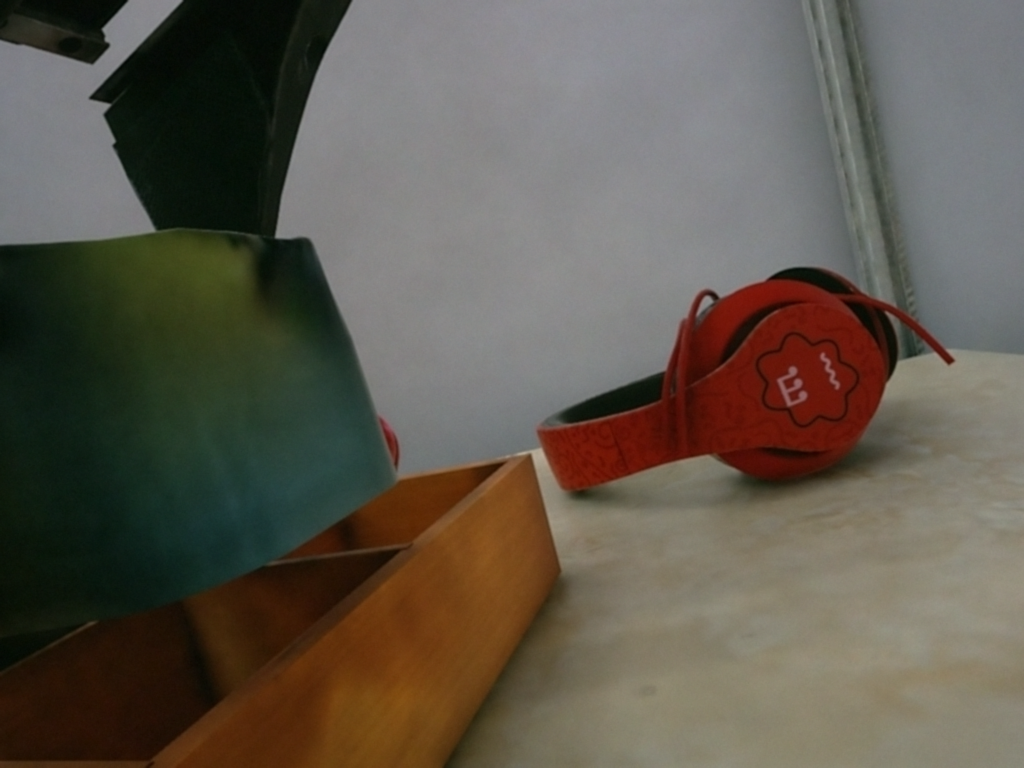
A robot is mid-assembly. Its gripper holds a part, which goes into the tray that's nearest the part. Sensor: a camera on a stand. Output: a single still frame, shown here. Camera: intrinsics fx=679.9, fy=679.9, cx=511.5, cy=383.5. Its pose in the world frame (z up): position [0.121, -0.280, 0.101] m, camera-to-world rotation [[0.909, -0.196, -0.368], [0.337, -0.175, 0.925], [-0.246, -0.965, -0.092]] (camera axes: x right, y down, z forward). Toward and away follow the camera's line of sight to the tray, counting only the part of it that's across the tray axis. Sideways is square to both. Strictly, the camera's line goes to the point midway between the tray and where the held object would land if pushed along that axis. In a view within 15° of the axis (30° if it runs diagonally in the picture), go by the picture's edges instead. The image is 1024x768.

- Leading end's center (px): (215, 546)

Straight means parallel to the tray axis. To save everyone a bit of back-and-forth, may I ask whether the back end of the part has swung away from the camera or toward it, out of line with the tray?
Away

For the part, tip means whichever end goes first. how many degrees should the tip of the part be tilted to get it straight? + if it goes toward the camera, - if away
-3°

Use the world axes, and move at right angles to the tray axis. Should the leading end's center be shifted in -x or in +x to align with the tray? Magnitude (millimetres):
11.5 mm -x
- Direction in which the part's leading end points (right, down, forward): [0.29, 0.95, 0.06]
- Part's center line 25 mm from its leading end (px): (181, 445)

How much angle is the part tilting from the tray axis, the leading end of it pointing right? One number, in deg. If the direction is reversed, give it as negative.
1

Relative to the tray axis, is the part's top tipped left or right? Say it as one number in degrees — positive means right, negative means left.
-1
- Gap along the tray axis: 17.1 mm
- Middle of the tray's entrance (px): (164, 640)

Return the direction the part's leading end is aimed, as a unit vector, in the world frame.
[0.06, -0.01, -1.00]
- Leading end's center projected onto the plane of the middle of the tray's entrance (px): (236, 614)

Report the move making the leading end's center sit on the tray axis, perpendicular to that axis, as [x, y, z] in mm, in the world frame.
[-11.5, -10.6, 0.0]

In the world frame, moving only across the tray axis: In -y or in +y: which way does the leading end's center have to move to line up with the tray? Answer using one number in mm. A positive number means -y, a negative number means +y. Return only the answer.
10.6

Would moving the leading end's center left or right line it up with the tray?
Left

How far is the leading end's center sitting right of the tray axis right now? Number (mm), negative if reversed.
15.5
